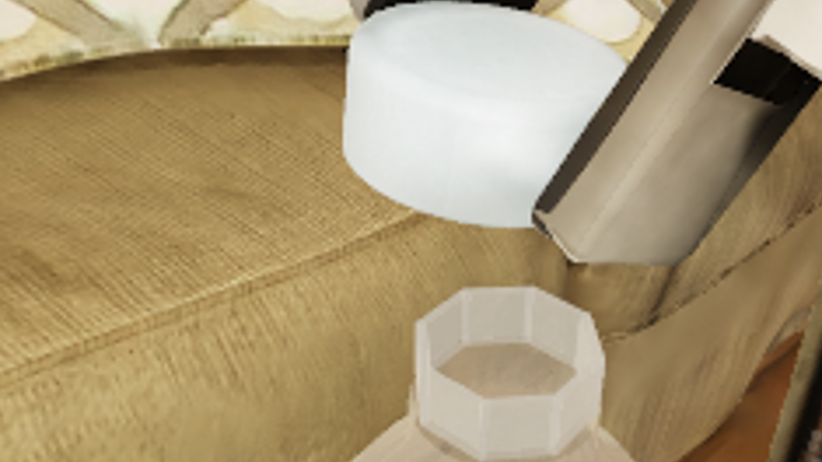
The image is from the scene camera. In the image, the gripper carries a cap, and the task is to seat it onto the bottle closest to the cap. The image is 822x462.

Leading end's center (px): x=481, y=159
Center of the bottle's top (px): x=509, y=340
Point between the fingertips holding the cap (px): x=507, y=140
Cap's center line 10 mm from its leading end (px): x=494, y=74
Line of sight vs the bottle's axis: 50 degrees
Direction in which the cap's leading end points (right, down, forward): [-0.18, 0.83, 0.52]
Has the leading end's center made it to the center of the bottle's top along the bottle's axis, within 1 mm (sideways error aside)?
No
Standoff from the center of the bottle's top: 26.0 mm
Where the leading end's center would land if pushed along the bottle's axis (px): x=473, y=340
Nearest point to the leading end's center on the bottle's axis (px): x=522, y=160
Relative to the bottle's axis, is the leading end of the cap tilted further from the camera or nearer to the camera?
Nearer
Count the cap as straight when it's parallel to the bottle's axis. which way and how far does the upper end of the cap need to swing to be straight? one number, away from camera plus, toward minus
-4°
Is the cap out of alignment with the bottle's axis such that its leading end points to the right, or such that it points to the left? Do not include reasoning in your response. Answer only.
Left
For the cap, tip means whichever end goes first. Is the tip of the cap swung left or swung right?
It's swung left.
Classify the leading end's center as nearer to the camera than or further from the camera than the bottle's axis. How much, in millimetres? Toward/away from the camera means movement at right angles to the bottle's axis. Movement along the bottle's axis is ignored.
Nearer, 0.3 mm
